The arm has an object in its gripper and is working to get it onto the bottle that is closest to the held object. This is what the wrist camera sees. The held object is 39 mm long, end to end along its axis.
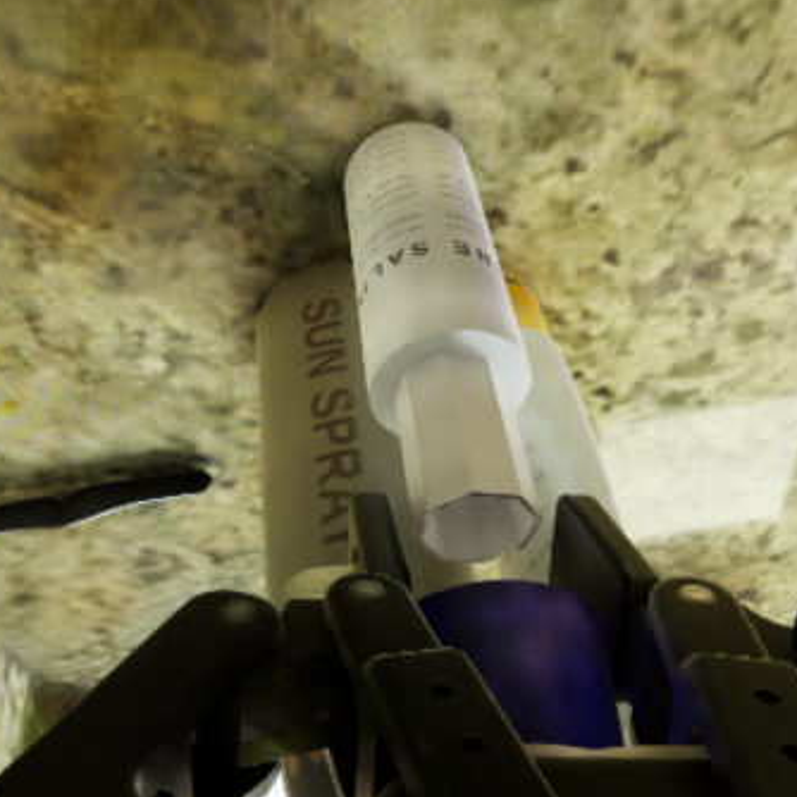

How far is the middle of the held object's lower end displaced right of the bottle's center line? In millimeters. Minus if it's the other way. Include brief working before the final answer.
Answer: Leading end at [492, 631], bottle at [478, 529]
Gap along the axis ≈ 20.6 mm
Pushed straight on, it lands at [472, 531]
Its miss has a component of 6.1 px left
Scale that way ≈ 5.42 px/mm
Offset = 6.1 / 5.42 = 1.1 mm
Answer: -1.1

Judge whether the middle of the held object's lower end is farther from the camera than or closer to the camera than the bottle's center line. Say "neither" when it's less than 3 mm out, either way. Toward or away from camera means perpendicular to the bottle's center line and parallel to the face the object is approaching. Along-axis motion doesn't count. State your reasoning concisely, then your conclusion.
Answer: Leading end at [492, 631], bottle at [478, 529]
Gap along the axis ≈ 20.6 mm
Pushed straight on, it lands at [472, 531]
Its miss has a component of 1.4 px farther from the camera
Scale that way ≈ 3.0 px/mm
Offset = 1.4 / 3.0 = 0.5 mm
Answer: neither

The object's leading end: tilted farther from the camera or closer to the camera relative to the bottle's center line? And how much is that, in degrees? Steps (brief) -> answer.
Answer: If it were straight, the object would be seen about 63° from end-on
It's seen about 63° from end-on
Its tail end leans 63 - 63 = 0°
Answer: 0°

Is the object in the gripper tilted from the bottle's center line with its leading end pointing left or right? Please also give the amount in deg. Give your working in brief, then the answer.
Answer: Leading end at [492, 631]
10 mm back along its center line: [500, 687]
If it were straight, that would be at [503, 686]
The difference has a component of 3.5 px left
At about 6.19 px/mm, that's 3.5 / 6.19 = 0.6 mm
Its tail end leans asin(0.6 / 10) = 3° that way, so its leading end points right
Answer: 3° right

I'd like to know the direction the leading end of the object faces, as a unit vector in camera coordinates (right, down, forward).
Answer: [0.01, -0.75, 0.66]
